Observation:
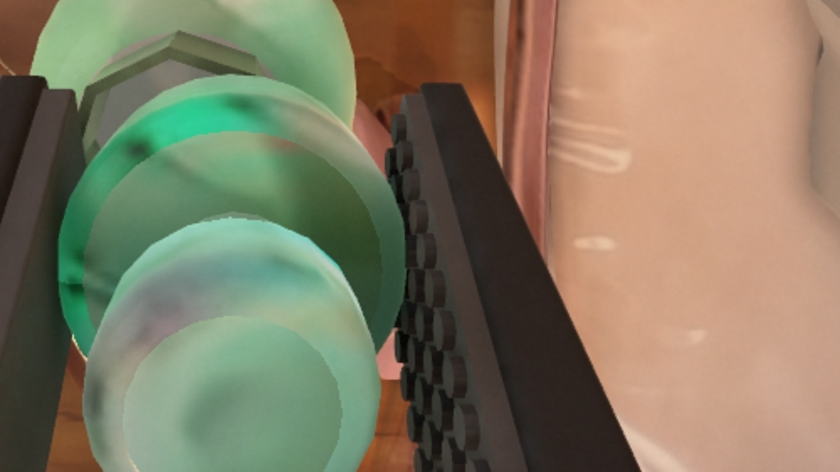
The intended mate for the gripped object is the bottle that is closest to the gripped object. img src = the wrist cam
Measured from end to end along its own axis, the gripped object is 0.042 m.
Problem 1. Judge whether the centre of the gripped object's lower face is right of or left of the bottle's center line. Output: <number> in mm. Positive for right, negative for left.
+7.5
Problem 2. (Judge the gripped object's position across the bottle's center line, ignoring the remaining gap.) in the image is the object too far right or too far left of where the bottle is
too far right
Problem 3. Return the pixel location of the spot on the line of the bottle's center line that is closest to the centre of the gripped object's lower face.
(174, 177)
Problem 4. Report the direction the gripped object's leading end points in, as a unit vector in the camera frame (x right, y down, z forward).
[-0.07, -0.16, 0.98]
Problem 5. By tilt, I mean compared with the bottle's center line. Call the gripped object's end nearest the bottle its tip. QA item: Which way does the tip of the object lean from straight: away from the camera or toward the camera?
The tip leans 4° away from the camera.
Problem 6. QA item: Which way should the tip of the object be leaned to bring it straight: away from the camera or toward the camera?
The tip should be leaned 4° toward the camera.
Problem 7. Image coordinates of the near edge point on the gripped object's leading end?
(257, 75)
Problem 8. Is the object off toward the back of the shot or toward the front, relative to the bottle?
Toward the back
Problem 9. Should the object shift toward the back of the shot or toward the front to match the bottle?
Toward the front
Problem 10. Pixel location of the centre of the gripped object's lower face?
(235, 219)
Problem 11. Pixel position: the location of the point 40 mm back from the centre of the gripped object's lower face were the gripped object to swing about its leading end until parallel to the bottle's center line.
(226, 440)
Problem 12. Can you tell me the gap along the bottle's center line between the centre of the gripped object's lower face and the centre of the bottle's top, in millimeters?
6.1 mm
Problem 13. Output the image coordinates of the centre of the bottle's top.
(178, 161)
